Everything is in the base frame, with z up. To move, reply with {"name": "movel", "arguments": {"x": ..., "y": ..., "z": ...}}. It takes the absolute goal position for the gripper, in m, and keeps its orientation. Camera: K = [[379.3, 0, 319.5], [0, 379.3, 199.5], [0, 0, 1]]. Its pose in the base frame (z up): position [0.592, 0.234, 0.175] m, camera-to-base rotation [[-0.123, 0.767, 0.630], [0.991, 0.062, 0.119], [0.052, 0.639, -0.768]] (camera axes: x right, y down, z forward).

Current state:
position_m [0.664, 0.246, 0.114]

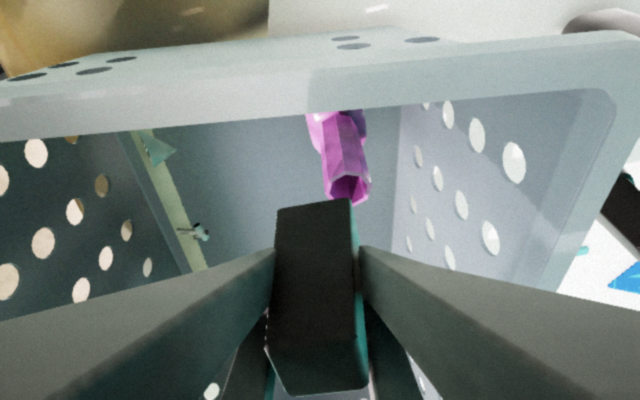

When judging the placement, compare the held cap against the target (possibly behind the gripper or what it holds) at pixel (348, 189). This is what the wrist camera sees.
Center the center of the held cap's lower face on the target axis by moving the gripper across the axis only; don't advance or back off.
{"name": "movel", "arguments": {"x": 0.666, "y": 0.256, "z": 0.114}}
